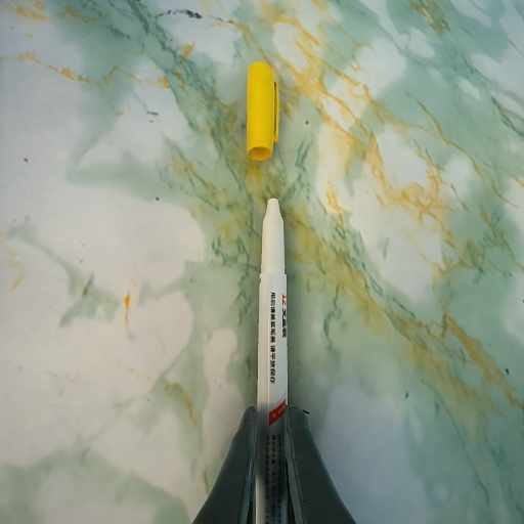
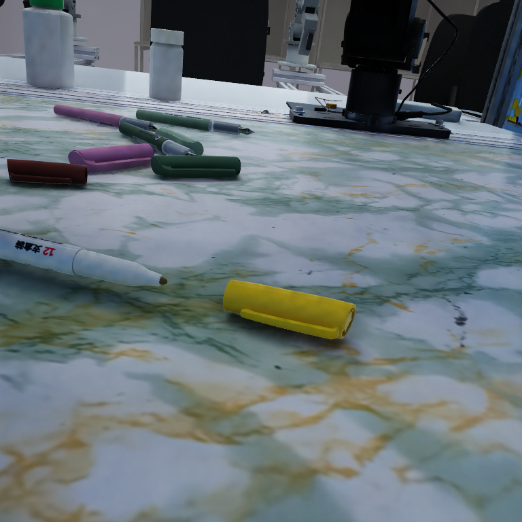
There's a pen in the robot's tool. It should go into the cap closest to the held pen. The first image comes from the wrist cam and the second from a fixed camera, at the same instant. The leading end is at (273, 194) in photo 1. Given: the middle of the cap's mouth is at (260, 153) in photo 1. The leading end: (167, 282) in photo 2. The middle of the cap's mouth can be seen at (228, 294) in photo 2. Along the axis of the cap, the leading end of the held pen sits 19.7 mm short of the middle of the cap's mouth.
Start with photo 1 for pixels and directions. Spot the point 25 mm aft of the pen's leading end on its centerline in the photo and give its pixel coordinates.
(273, 254)

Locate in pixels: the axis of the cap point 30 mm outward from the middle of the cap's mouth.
(259, 220)

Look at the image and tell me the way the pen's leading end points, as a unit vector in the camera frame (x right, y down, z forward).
[0.01, -0.98, 0.21]

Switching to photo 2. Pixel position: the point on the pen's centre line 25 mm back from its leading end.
(100, 266)

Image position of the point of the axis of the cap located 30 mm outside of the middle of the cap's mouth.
(146, 276)

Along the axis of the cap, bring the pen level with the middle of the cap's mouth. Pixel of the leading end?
(223, 294)

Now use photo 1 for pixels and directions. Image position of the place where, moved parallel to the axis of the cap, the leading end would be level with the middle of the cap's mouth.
(273, 151)

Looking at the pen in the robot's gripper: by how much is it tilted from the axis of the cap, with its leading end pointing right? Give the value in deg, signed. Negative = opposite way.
0

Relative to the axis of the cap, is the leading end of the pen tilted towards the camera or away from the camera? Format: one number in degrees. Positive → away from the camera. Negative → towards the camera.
0

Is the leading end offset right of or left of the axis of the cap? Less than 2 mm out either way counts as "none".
right

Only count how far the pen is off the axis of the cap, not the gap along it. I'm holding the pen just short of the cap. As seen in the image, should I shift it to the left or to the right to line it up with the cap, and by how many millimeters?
To the left, 5.6 mm

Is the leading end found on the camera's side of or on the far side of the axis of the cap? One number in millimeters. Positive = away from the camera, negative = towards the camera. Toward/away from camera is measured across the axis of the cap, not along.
-1.7
